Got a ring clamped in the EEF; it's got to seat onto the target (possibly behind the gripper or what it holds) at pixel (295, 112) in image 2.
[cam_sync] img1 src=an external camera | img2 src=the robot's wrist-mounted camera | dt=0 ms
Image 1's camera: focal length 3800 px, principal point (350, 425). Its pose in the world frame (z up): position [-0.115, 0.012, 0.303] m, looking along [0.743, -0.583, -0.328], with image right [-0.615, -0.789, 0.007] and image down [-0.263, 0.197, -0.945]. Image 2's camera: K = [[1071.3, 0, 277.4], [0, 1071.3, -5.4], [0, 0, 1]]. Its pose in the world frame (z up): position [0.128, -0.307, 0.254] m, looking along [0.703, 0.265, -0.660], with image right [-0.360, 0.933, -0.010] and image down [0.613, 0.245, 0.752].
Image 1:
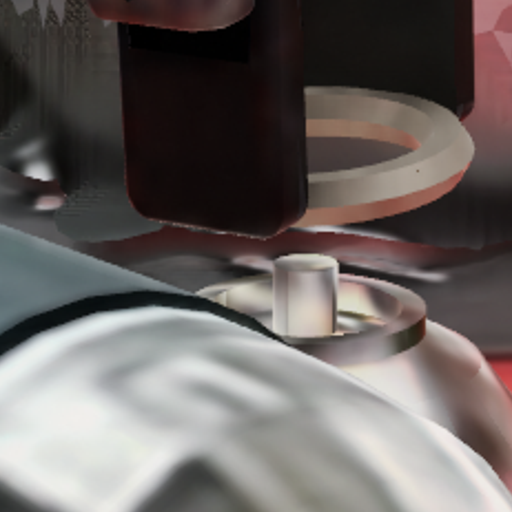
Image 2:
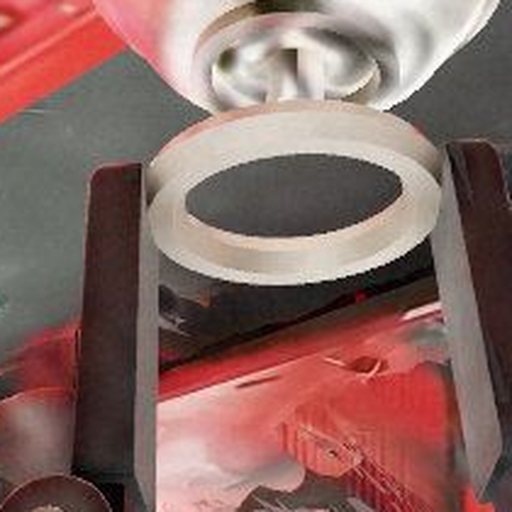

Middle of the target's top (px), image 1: (305, 263)
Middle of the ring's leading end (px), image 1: (306, 176)
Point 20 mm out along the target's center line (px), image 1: (306, 106)
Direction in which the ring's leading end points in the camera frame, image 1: [0.05, 0.92, 0.38]
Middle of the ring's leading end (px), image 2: (292, 181)
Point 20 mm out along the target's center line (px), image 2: (295, 242)
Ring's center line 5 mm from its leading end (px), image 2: (295, 215)
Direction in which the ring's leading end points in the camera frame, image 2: [-0.06, -0.76, 0.65]
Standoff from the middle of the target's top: 1.11 cm
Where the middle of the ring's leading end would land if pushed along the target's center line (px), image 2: (292, 112)
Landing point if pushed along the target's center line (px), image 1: (306, 262)
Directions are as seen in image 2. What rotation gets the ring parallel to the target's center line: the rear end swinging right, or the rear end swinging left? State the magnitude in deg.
Left, 4°
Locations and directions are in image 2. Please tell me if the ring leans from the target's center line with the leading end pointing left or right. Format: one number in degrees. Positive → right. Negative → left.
-4
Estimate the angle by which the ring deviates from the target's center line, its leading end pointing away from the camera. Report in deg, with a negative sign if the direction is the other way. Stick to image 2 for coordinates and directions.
-1
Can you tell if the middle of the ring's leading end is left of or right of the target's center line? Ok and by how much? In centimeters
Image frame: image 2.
Left, 0.04 cm
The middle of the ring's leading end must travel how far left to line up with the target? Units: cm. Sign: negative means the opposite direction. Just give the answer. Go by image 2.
-0.04
